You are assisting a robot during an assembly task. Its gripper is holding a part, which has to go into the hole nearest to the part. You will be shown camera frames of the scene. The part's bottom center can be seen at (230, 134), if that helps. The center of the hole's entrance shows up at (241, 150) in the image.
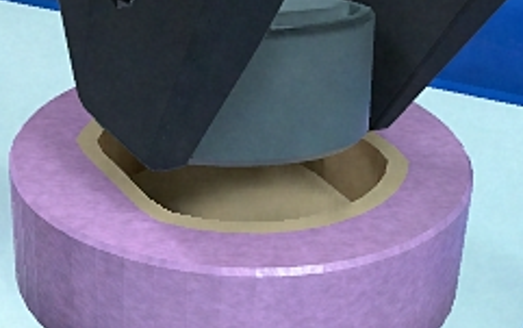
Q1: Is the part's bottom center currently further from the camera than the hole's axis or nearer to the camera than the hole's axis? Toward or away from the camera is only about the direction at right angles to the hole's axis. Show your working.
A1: Bottom at (230, 134), hole at (241, 150)
Gap along the axis ≈ 3.8 mm
Pushed straight in, it lands at (228, 167)
Its miss has a component of 17.8 px nearer to the camera
Scale that way ≈ 4.36 px/mm
Offset = 17.8 / 4.36 = 4.1 mm
Answer: nearer
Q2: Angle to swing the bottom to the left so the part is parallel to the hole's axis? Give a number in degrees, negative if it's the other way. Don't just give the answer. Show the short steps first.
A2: Bottom at (230, 134)
10 mm back along its center line: (231, 34)
If it were straight, that would be at (234, 40)
The difference has a component of 2.7 px to the left
At about 10.15 px/mm, that's 2.7 / 10.15 = 0.3 mm
Its top leans asin(0.3 / 10) = 2° that way, so its bottom points to the right
Answer: 2
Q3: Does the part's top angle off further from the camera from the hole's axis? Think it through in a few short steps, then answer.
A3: If it were straight, the part would be seen about 64° from end-on
It's seen about 76° from end-on
Its top leans 76 - 64 = 12° further from the camera, so its bottom points nearer to the camera
Answer: yes
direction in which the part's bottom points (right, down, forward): [-0.01, 0.90, 0.43]
